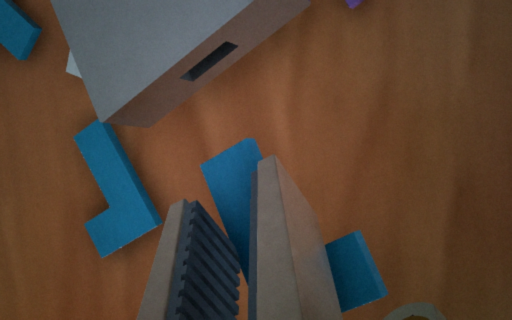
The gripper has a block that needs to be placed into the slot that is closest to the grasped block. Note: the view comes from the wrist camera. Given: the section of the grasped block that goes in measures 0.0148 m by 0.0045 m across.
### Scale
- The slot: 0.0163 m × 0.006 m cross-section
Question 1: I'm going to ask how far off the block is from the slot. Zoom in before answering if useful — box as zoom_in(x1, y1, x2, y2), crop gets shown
zoom_in(20, 0, 320, 300)
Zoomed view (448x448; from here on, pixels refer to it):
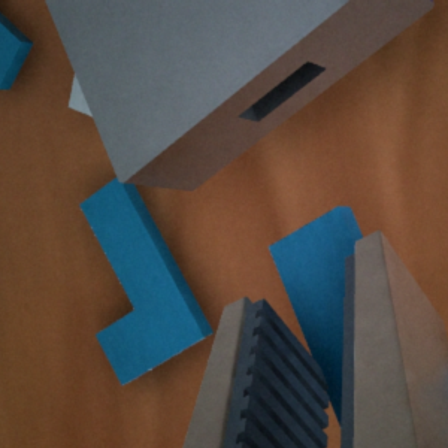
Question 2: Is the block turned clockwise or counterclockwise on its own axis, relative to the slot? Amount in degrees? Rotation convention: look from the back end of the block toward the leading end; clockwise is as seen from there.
0.4° counterclockwise
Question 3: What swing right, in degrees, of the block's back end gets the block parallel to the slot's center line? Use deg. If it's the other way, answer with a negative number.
2.7
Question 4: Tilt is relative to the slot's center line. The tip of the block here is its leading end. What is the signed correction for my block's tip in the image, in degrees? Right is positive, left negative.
-2.7°
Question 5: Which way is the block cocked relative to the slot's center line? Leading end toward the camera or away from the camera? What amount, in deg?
3.9° toward
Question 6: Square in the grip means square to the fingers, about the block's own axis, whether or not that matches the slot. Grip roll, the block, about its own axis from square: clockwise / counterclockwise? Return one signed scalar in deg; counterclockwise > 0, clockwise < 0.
9.9
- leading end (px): (308, 226)
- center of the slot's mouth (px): (281, 92)
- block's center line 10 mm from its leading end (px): (331, 282)
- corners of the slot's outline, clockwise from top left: (237, 116), (307, 61), (327, 68), (258, 122)
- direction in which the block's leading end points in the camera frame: [-0.38, -0.90, 0.21]
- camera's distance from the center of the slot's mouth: 15.4 cm
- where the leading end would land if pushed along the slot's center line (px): (254, 109)
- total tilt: 4.7°
